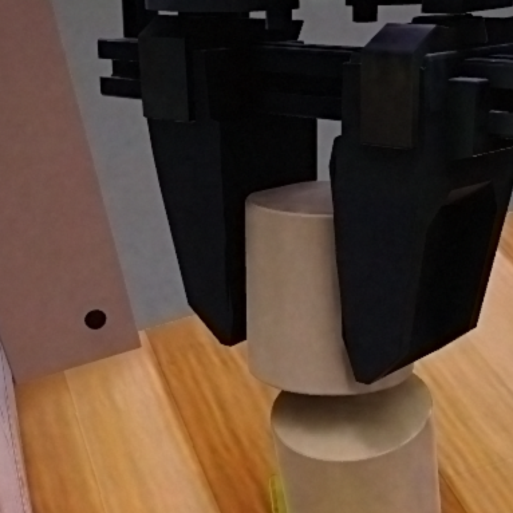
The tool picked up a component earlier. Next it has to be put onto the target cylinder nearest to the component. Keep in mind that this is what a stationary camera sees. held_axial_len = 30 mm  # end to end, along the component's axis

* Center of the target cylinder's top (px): [350, 406]
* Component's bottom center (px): [330, 368]
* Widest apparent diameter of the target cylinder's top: 164 px
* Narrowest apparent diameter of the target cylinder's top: 100 px
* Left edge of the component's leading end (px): [247, 368]
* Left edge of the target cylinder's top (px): [269, 417]
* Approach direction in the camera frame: [0.16, 0.75, 0.64]
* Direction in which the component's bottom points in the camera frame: [0.01, 0.92, 0.40]
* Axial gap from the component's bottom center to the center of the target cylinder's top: 4.7 mm
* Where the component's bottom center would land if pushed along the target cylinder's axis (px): [333, 389]

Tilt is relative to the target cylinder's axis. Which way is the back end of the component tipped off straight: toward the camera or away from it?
The back end is tipped away from the camera.

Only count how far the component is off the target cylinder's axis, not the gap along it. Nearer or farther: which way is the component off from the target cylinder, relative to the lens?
Farther

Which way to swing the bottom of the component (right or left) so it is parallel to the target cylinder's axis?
Right

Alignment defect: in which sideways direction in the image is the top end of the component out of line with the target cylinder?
Right
